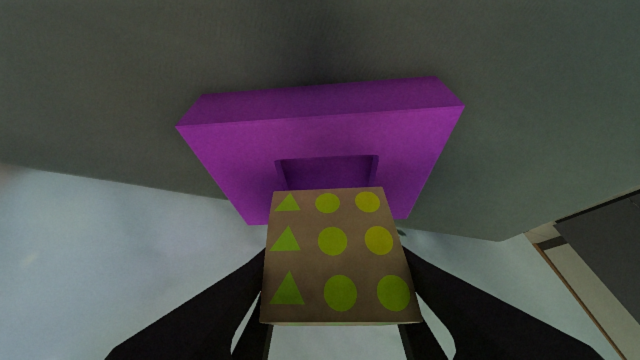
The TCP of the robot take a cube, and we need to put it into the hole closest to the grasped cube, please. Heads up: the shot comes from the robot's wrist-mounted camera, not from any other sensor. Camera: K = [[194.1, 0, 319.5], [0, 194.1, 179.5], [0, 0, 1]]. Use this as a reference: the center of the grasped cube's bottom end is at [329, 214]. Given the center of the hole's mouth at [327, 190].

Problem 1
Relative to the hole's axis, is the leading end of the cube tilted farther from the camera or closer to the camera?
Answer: Closer
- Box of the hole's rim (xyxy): [272, 153, 380, 215]
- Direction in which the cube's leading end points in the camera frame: [0.00, -0.79, 0.61]
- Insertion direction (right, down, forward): [-0.01, -0.75, 0.66]
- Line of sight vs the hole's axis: 52 degrees
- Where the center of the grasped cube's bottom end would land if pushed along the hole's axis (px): [328, 189]
